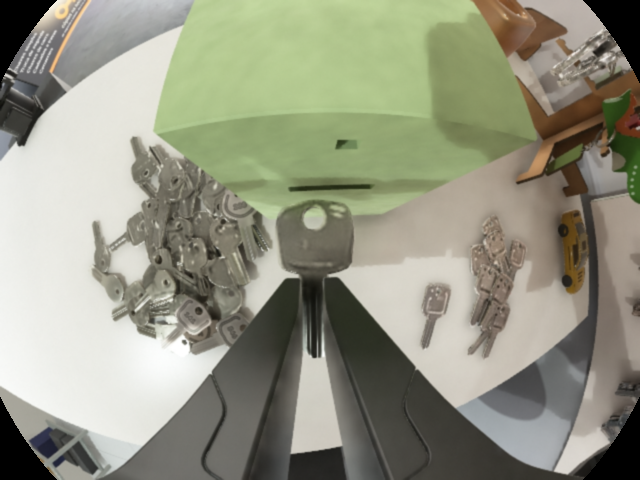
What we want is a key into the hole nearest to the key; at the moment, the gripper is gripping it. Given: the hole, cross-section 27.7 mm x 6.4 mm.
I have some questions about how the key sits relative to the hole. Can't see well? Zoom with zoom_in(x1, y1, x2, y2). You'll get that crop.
zoom_in(140, 150, 400, 410)
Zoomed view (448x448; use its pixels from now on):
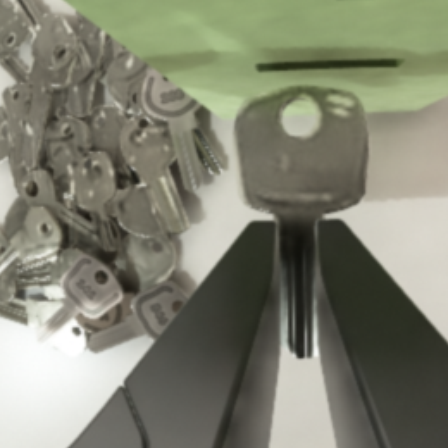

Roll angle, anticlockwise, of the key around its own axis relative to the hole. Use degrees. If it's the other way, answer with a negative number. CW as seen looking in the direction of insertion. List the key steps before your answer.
Across its leading end, its midline runs from (252, 89) to (346, 82)
Matched to the hole, that would run from (249, 86) to (346, 85)
So it's rolled about 15° anticlockwise
Answer: 15

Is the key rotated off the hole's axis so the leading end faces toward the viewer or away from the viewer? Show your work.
If it were straight, the key would be seen about 79° from end-on
It's seen about 77° from end-on
Its back end leans 79 - 77 = 2° toward the viewer, so its leading end points away from the viewer
Answer: away

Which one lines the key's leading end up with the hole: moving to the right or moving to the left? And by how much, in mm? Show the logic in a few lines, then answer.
Leading end at (298, 85), hole at (330, 64)
Gap along the axis ≈ 5.0 mm
Pushed straight in, it lands at (296, 57)
Its miss has a component of 33.1 px to the left
Scale that way ≈ 5.62 px/mm
Offset = 33.1 / 5.62 = 5.9 mm
Answer: right, 5.9 mm

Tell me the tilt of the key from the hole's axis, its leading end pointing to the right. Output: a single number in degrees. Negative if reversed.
2

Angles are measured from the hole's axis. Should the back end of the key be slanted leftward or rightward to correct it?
It should be slanted rightward.

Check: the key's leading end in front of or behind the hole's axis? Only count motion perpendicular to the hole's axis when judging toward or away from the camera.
in front

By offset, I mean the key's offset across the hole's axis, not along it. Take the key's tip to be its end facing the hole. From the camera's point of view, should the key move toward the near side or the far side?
Toward the far side.
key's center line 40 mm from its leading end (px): (303, 321)
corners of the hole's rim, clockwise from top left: (254, 63), (406, 58), (398, 67), (257, 72)
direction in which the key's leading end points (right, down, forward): [-0.02, -1.00, 0.07]
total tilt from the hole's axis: 3 deg
